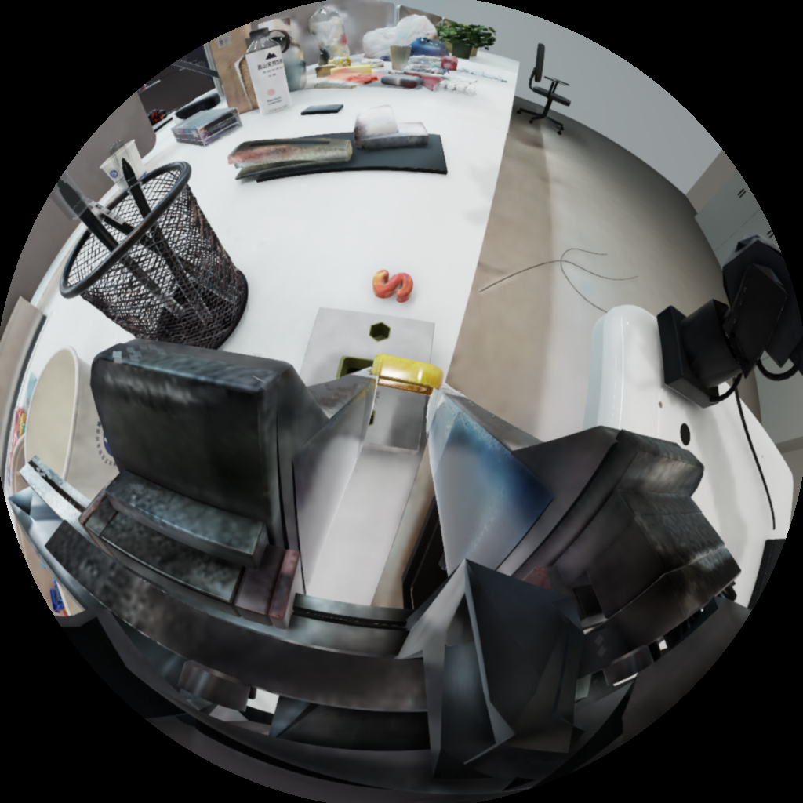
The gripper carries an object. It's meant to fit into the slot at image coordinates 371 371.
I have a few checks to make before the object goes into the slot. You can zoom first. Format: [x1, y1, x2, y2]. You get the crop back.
[320, 290, 550, 520]
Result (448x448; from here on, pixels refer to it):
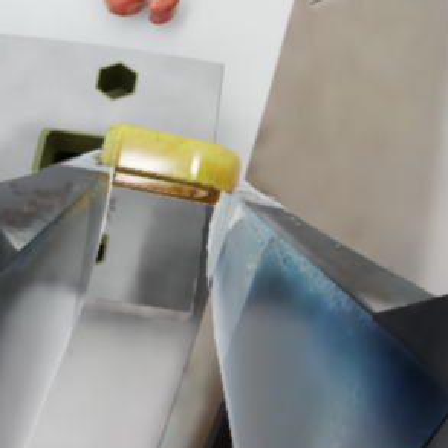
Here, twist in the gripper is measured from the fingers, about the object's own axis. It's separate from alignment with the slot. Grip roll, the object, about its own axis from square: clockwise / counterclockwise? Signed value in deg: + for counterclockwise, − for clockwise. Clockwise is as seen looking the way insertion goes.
0
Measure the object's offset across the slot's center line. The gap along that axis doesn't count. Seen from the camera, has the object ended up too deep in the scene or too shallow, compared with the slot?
Too shallow
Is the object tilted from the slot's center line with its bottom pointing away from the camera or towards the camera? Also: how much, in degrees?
Away, 9 degrees
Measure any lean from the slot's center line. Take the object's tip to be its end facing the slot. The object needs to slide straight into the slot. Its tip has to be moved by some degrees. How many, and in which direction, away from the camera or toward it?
9 degrees, toward the camera.
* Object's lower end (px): x=163, y=177
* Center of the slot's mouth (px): x=100, y=158
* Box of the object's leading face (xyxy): [100, 148, 223, 207]
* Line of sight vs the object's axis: 12 degrees
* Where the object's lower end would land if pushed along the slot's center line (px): x=159, y=201
